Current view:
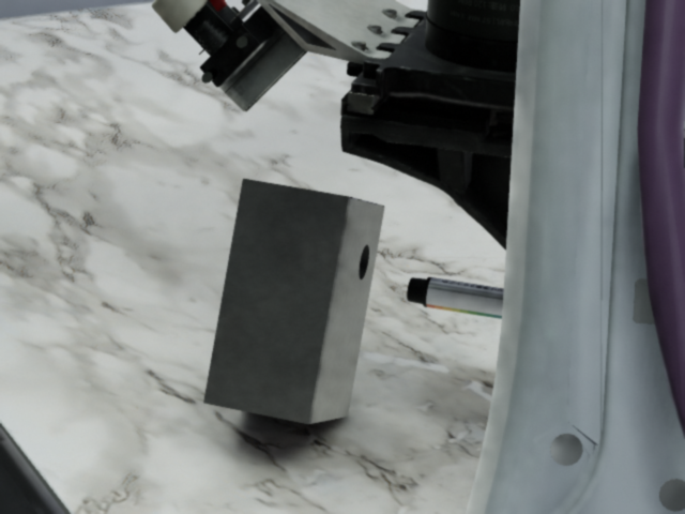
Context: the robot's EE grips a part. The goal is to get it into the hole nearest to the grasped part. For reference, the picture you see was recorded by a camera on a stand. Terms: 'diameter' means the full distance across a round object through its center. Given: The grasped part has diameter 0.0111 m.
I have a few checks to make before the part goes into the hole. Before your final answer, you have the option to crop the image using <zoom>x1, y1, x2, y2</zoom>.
<zoom>300, 140, 510, 350</zoom>
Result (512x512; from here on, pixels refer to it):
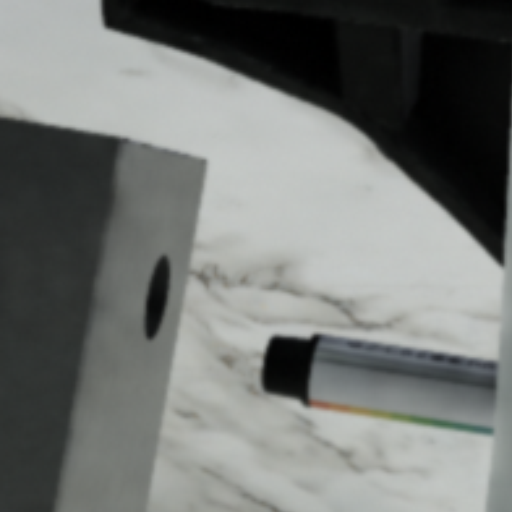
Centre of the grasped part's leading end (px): [268, 363]
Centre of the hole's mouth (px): [157, 297]
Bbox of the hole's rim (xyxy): [144, 254, 169, 340]
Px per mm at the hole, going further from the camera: 1.5
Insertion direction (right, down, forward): [-0.95, -0.17, 0.24]
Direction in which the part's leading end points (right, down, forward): [-0.96, -0.15, 0.25]

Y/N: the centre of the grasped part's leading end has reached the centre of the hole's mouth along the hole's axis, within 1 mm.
No
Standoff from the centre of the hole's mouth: 19.2 mm
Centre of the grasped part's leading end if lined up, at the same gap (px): [280, 319]
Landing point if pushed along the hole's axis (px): [144, 341]
